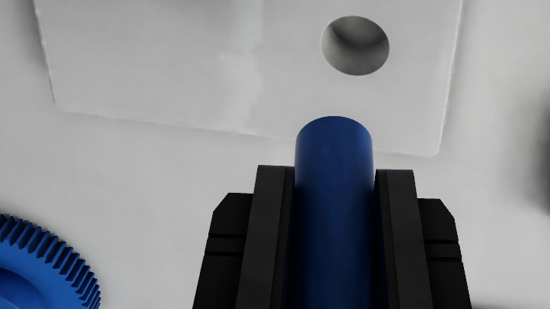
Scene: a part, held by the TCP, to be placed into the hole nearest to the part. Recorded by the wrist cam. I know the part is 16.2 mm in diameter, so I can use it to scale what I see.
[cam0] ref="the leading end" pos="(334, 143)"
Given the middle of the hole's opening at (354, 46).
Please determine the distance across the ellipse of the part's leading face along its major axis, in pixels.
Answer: 76 px
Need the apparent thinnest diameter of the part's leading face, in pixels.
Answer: 57 px
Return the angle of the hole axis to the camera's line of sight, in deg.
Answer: 31.8°
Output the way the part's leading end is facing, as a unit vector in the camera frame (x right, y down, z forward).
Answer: [-0.03, -0.61, 0.79]
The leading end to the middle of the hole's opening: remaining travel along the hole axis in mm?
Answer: 33 mm
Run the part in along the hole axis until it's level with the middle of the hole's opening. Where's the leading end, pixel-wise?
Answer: (354, 60)
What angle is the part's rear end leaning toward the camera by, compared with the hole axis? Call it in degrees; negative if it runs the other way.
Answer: -2.0
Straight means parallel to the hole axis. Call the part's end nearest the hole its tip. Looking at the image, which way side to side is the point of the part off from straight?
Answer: Left
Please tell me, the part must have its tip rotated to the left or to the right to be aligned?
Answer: To the right.
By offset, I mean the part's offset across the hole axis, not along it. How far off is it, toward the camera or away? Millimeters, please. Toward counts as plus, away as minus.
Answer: -4 mm
